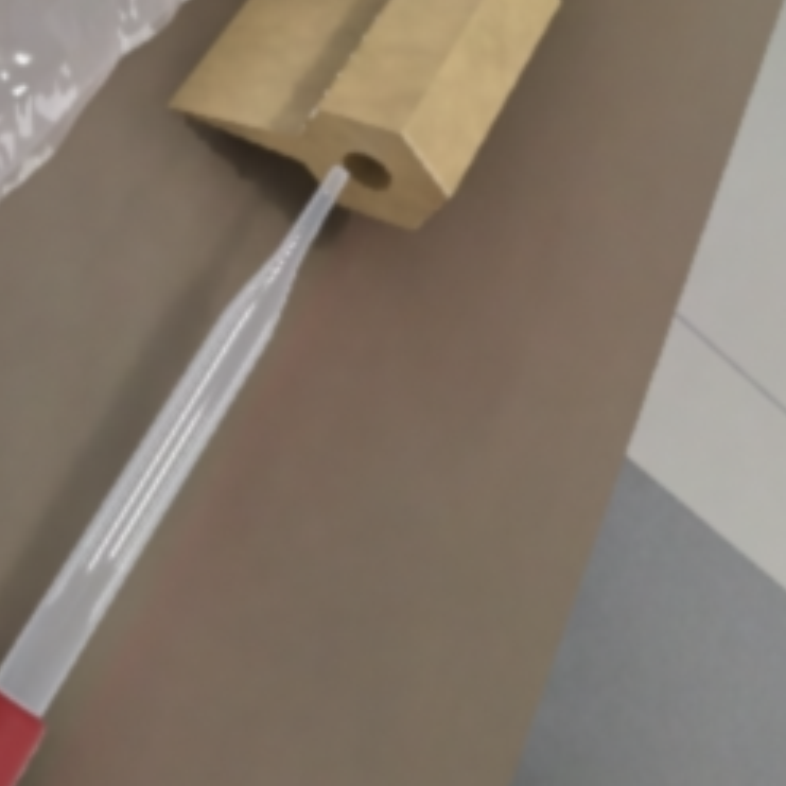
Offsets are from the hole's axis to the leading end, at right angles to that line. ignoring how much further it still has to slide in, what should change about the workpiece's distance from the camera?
make it closer
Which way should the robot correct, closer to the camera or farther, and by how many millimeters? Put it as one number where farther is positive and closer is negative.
-2.2 mm
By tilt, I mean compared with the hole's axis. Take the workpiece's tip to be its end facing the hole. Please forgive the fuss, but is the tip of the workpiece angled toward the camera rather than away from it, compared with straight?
Yes
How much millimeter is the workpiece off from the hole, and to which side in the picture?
3.1 mm to the left
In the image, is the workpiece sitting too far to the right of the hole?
No
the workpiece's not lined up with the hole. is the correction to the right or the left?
to the right
